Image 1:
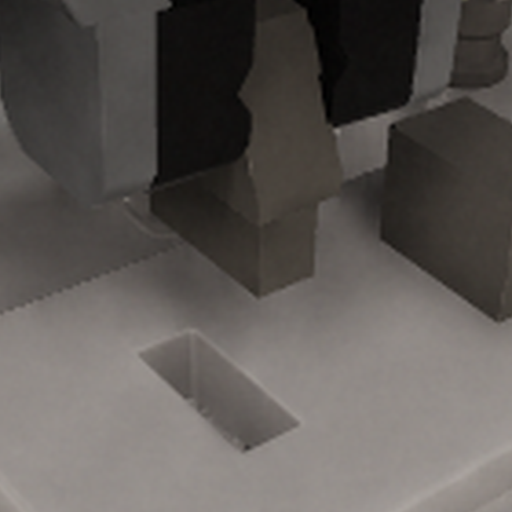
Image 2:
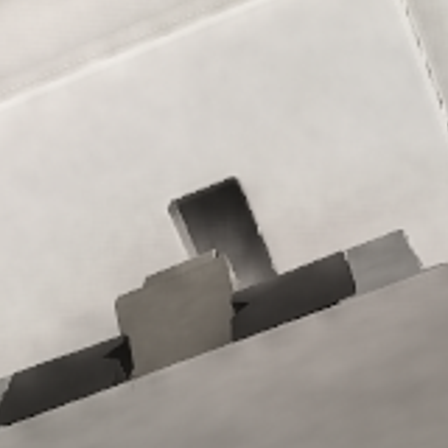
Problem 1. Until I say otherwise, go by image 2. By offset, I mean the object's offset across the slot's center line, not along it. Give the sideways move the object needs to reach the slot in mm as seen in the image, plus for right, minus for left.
+2.0 mm
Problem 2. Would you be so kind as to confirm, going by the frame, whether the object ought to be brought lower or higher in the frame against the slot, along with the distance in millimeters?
Higher, 3.0 mm
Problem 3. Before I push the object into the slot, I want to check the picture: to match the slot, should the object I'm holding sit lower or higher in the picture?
higher
